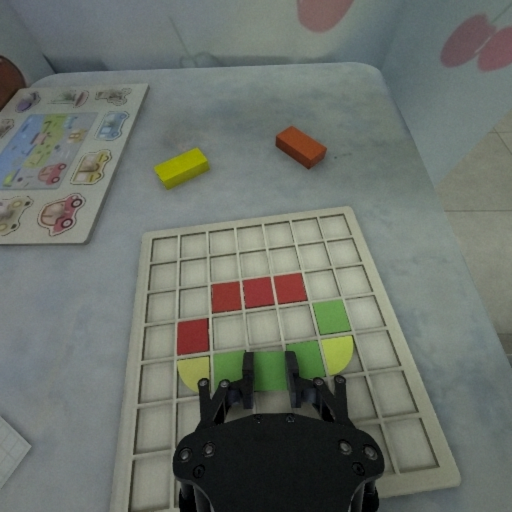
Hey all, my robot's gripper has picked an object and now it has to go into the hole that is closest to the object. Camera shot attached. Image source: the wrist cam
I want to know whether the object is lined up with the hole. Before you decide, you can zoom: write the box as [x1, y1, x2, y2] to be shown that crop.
[220, 330, 320, 430]
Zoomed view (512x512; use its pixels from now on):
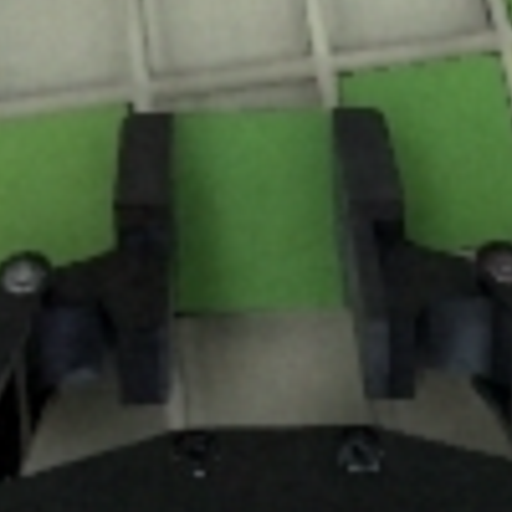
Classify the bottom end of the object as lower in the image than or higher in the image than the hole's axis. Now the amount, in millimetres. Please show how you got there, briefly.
Leading end at (253, 204), hole at (247, 181)
Gap along the axis ≈ 2.6 mm
Pushed straight in, it lands at (253, 203)
Its miss has a component of 22.1 px down in the image
Scale that way ≈ 7.4 px/mm
Offset = 22.1 / 7.4 = 3.0 mm
So: lower, 3.0 mm
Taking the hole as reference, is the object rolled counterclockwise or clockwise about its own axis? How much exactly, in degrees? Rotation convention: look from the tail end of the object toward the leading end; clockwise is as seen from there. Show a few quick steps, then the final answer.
Across its leading end, its midline runs from (167, 206) to (340, 203)
Matched to the hole, that would run from (168, 217) to (338, 192)
So it's rolled about 7° clockwise
So: clockwise, 7 deg
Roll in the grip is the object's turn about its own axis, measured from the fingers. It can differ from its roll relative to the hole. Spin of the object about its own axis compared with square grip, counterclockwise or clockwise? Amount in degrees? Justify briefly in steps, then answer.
Across its leading end, its midline runs from (167, 206) to (340, 203)
Square in the fingers, that would run from (167, 206) to (340, 202)
So it's rolled about 0°
So: 0 deg
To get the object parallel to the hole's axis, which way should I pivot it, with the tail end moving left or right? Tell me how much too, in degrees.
Can't tell exactly from this view: probably between 39 deg left and 9 deg right. A closer look or another angle would help.
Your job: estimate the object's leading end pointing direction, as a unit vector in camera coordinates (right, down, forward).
[0.03, 0.38, 0.92]
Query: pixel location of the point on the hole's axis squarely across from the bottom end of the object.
(247, 182)
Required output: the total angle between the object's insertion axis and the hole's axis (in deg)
3 deg
